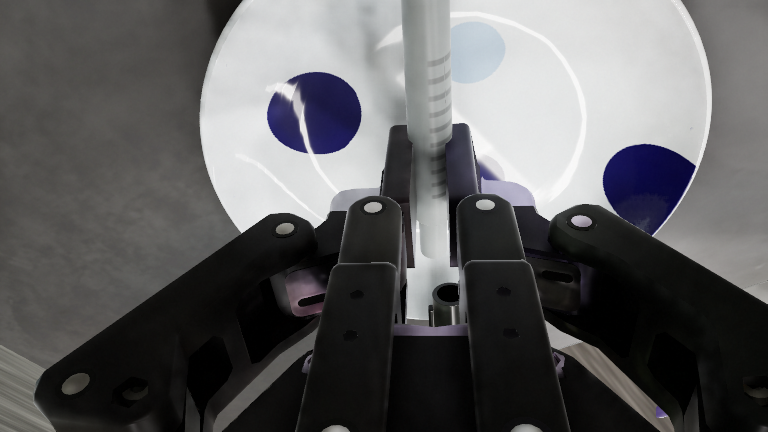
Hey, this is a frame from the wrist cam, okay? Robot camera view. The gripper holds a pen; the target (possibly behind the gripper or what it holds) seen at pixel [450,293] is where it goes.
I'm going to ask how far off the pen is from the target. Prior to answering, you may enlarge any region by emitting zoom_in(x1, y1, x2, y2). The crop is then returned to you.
zoom_in(360, 160, 540, 340)
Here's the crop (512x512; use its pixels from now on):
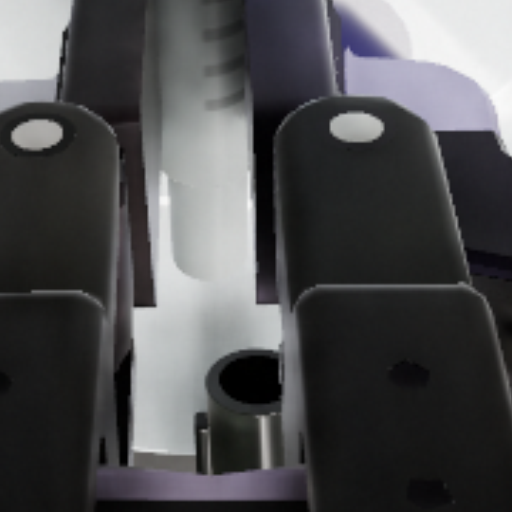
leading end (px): (209, 251)
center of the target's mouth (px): (257, 379)
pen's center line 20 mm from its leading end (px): (205, 134)
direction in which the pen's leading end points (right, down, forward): [0.08, 0.65, 0.75]
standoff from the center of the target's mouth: 1.74 cm
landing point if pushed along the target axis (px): (214, 368)
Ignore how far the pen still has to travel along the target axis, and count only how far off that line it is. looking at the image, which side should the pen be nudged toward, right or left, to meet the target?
right
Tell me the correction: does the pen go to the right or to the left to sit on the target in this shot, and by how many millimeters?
To the right, 5.1 millimeters
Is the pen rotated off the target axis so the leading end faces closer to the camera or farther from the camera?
farther
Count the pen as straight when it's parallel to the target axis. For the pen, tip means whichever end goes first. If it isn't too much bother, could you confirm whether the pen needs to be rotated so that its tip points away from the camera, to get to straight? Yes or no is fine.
No
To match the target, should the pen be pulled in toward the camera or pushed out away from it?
Pulled in
